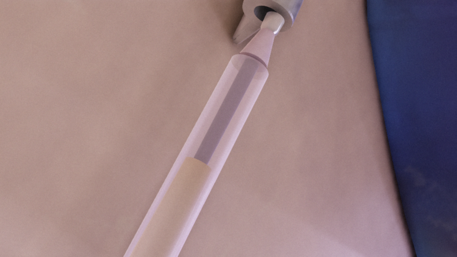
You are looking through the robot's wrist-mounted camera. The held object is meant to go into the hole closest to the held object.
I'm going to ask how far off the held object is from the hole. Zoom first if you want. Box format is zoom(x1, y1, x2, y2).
zoom(200, 0, 350, 150)
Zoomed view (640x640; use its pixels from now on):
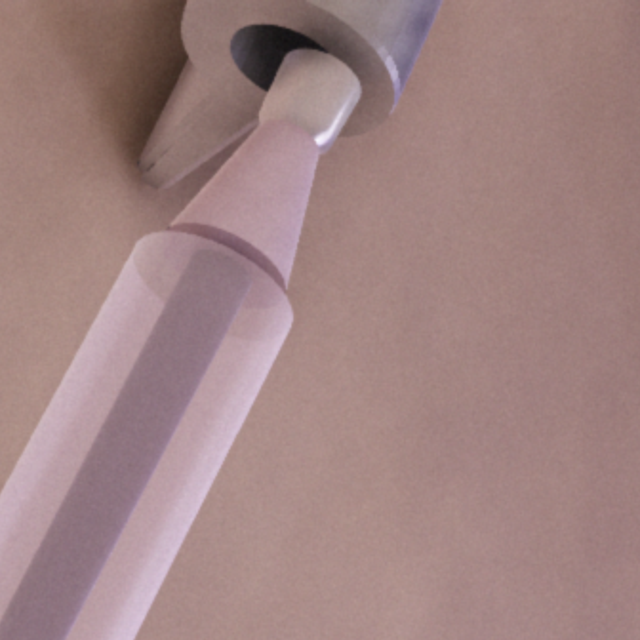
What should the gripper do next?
Tilt the held object's rear end 2.4° right, pivoting on its leading end. Shift the held object 2.3 mm left and 2.0 mm away from the camera. Then push it straight in.
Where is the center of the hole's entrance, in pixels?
[286, 65]
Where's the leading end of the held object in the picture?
[321, 78]
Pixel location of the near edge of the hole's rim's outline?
[300, 33]
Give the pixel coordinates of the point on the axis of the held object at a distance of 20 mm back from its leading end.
[183, 341]
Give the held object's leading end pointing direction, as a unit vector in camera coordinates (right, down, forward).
[0.43, -0.83, 0.35]
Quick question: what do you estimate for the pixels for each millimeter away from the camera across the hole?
9.0
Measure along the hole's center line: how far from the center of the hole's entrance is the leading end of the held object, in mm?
1.1 mm
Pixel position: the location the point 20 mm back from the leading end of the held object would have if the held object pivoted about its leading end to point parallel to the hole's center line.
[195, 351]
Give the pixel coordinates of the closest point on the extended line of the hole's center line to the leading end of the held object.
[280, 78]
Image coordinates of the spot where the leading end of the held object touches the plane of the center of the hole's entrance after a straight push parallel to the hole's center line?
[328, 64]
